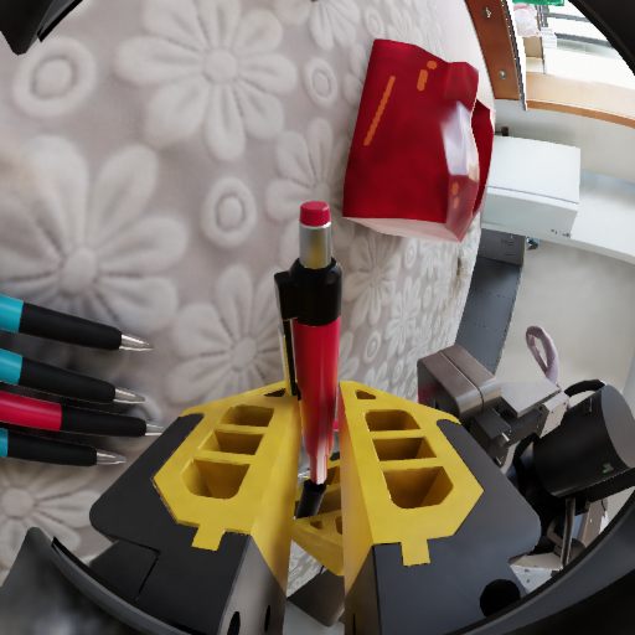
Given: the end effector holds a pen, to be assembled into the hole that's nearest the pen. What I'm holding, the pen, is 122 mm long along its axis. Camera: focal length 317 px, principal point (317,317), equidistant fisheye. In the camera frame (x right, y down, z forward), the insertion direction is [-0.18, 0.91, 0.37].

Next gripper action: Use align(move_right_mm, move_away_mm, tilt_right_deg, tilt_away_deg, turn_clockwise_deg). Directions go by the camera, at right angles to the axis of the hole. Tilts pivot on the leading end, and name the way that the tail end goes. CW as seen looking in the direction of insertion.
align(-0.1, -0.8, 6, 21, 0)
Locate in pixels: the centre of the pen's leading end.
(318,476)
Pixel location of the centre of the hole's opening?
(315,485)
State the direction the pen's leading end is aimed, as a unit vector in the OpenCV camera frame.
[0.01, 0.75, 0.66]
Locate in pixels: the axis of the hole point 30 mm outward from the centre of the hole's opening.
(328,443)
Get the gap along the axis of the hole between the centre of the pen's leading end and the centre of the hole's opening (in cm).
0.67
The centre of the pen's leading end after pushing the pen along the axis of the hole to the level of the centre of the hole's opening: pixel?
(315,484)
